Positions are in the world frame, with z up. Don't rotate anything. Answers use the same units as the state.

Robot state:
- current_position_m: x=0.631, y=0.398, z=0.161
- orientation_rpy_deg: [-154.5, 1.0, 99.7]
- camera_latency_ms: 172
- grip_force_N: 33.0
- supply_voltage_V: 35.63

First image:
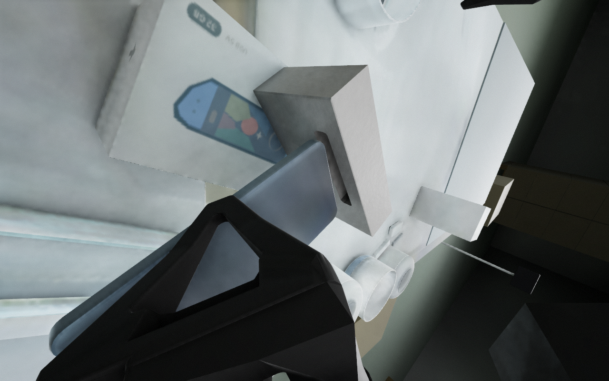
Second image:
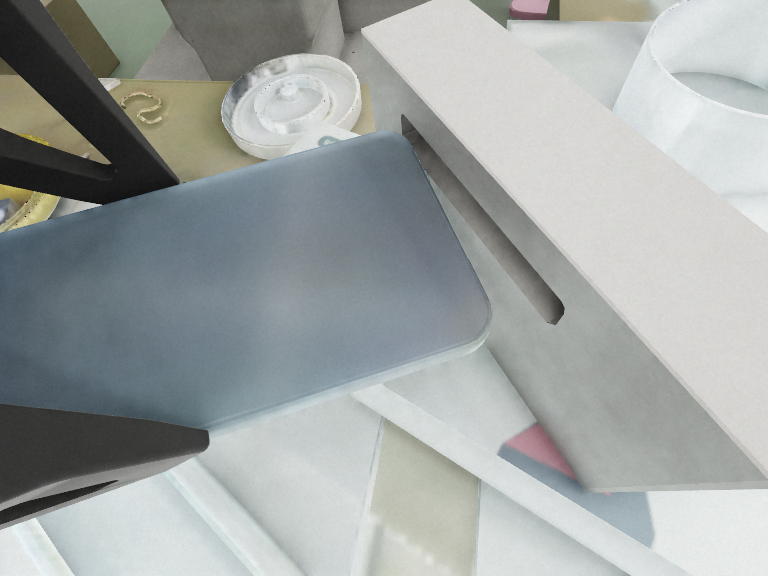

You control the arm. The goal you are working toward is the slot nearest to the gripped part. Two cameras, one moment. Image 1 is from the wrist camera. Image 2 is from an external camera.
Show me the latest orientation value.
[-154.5, 1.0, 99.7]
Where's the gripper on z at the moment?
0.161
